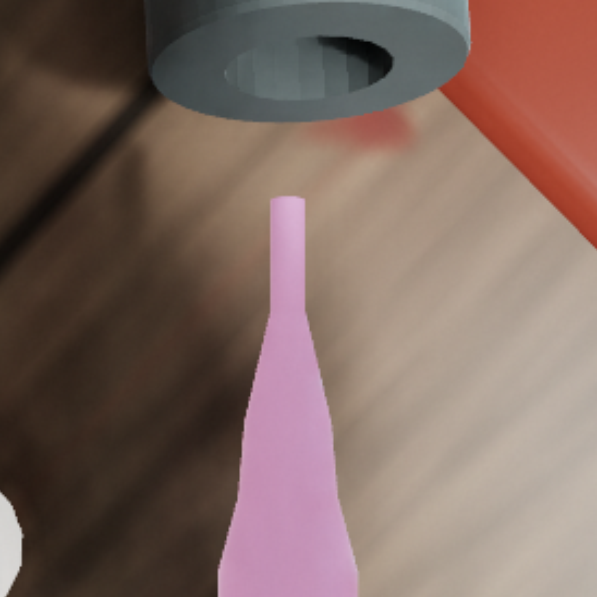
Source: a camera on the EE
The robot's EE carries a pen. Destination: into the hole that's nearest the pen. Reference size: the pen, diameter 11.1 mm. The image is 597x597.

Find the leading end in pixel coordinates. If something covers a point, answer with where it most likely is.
(287, 200)
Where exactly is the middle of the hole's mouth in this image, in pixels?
(308, 70)
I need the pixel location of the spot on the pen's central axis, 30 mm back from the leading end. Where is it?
(288, 571)
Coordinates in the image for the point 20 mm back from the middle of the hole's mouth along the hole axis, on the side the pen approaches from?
(324, 325)
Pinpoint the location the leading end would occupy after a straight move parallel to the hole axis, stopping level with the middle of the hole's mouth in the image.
(281, 93)
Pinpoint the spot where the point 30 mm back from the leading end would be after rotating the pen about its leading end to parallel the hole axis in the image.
(309, 571)
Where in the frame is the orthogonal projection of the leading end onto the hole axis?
(315, 182)
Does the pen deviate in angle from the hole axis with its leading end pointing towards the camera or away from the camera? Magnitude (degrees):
towards, 1°
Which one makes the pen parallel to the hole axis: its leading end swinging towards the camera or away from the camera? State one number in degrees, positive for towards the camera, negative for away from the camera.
-1
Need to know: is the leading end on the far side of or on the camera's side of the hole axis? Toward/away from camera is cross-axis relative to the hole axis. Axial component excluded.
far side
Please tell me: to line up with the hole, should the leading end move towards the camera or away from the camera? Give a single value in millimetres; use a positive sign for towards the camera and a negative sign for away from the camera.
5
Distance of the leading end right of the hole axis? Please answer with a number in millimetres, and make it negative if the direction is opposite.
-2
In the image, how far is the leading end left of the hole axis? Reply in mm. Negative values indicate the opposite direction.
2
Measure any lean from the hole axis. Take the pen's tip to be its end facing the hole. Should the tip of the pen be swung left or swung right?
It should be swung left.
